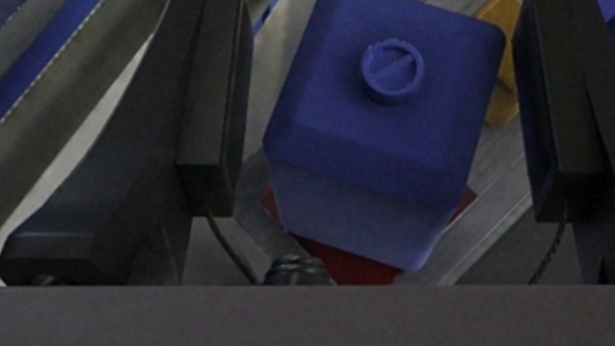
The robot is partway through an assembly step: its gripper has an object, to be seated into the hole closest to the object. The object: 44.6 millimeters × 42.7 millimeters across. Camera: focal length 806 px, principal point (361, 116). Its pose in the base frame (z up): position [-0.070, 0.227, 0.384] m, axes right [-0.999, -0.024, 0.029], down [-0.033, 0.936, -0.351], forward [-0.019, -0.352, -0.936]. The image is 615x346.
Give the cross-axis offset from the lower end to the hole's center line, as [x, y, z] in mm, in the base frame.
[1.4, 4.7, 0.0]
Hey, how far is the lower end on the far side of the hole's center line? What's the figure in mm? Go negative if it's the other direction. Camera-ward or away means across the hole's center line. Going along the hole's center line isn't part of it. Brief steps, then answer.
Lower end at (371, 178), hole at (366, 196)
Gap along the axis ≈ 2.4 mm
Pushed straight in, it lands at (371, 181)
Its miss has a component of 16.1 px away from the camera
Scale that way ≈ 3.32 px/mm
Offset = 16.1 / 3.32 = 4.8 mm
Answer: 4.8
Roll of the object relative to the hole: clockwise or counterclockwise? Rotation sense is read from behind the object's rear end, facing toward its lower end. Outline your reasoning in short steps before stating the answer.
Across its lower end, its midline runs from (302, 156) to (442, 201)
Matched to the hole, that would run from (321, 128) to (424, 231)
So it's rolled about 28° counterclockwise
Answer: counterclockwise
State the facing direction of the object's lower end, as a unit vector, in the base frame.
[0.01, 0.01, -1.00]
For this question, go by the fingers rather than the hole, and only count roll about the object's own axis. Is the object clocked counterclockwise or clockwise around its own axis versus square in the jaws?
clockwise
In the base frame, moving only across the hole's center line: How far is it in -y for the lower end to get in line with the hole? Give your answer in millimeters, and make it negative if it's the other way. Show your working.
Move right ≈ -0.8 mm, along [-0.99, 0.12, 0.00]
Move away from the camera ≈ -4.9 mm, along [-0.12, -0.99, 0.00]
y: -0.8 × 0.12 + -4.9 × -0.99 = 4.8 mm
Answer: -4.8
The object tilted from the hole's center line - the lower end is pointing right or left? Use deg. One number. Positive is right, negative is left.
-1
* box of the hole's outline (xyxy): [253, 92, 478, 311]
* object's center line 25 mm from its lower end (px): (376, 151)
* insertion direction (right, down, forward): [-0.03, 0.35, 0.94]
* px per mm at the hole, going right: 3.4
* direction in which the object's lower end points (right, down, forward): [-0.04, 0.36, 0.93]
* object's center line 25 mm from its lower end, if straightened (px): (375, 152)
